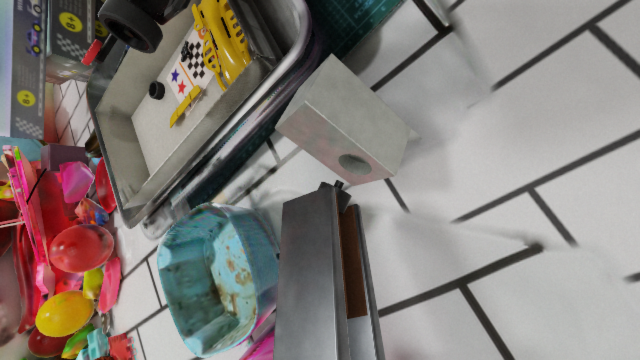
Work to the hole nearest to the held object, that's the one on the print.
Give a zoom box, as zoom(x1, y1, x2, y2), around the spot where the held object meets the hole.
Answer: zoom(290, 110, 390, 210)
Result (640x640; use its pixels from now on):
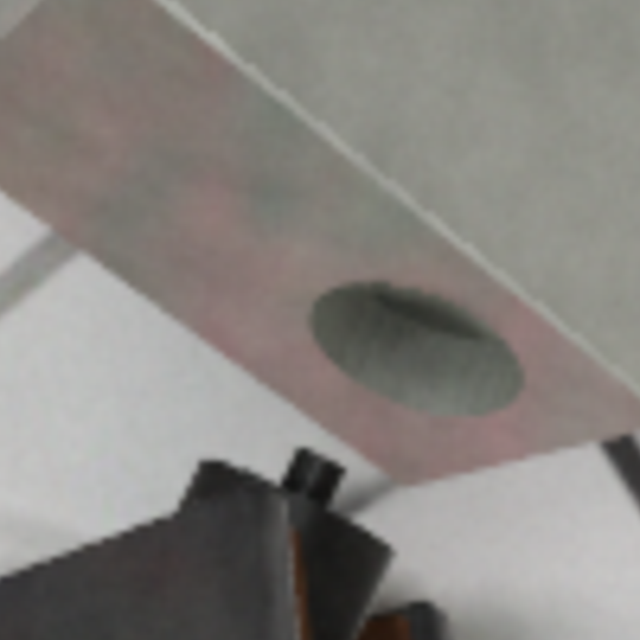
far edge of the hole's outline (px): (392, 401)
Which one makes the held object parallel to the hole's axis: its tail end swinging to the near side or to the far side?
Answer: near side
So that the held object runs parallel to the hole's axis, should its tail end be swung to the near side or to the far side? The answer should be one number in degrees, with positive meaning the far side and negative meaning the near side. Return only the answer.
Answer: -17
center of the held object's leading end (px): (321, 459)
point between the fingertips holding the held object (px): (208, 610)
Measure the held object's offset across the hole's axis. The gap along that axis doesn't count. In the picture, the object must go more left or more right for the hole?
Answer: More right
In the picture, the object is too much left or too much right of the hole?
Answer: Too much left
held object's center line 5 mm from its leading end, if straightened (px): (297, 516)
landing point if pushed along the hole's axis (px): (380, 322)
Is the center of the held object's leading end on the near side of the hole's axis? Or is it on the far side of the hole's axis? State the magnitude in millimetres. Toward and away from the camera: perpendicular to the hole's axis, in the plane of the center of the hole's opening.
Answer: 2 mm to the near side
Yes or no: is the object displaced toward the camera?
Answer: Yes
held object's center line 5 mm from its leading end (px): (291, 519)
